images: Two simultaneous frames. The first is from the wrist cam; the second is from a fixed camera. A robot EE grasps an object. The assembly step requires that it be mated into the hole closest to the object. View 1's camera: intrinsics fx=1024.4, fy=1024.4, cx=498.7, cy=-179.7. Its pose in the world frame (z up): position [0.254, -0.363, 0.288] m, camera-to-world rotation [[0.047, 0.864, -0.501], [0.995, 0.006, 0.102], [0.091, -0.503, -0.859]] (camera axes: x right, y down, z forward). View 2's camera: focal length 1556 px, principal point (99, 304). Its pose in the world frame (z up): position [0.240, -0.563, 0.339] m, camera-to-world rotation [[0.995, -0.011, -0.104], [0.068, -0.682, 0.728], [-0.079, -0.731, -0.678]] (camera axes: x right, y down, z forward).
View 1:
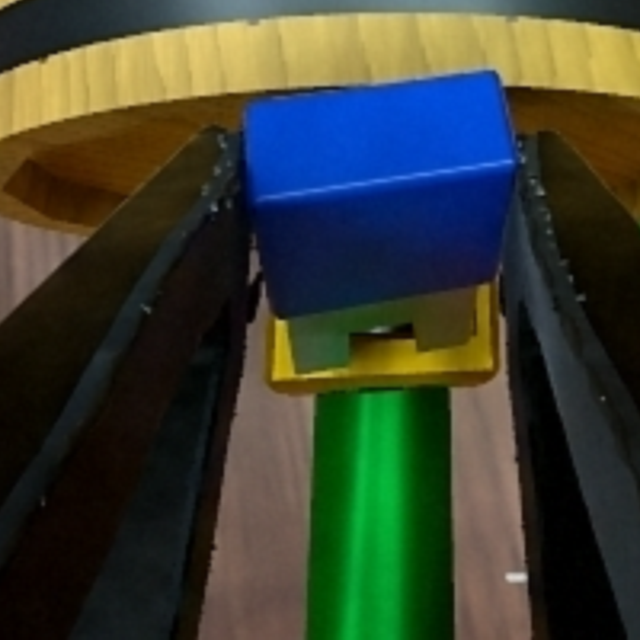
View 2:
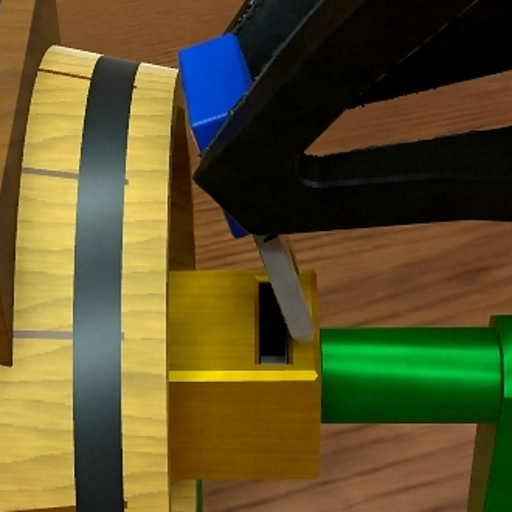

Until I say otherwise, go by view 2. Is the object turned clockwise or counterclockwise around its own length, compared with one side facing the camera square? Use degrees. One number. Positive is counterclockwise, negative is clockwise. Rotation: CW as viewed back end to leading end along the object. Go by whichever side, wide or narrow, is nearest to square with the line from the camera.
-5
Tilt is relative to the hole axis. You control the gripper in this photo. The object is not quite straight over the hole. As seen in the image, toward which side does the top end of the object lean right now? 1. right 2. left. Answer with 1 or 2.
2
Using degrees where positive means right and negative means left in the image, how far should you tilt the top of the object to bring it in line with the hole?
16°
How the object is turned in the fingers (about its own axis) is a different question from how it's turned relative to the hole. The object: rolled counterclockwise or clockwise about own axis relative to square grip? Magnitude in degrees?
Counterclockwise, 10°
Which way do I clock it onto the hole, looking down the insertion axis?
Clockwise
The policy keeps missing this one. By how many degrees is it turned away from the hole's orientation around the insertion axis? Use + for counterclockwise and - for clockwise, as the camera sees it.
7°
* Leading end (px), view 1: (382, 351)
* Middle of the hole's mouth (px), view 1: (384, 310)
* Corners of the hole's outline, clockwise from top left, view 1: (295, 289), (471, 282), (472, 331), (293, 339)
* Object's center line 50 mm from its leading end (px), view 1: (381, 135)
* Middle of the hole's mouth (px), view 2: (272, 318)
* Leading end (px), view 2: (298, 308)
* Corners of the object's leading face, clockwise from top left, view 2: (282, 276), (298, 271), (315, 342), (298, 347)
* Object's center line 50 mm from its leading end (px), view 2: (213, 80)
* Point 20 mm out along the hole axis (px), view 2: (272, 231)
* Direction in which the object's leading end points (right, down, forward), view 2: [0.34, 0.70, 0.62]
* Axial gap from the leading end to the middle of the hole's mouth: 2.4 mm
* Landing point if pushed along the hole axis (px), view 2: (298, 319)
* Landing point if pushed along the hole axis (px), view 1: (382, 352)
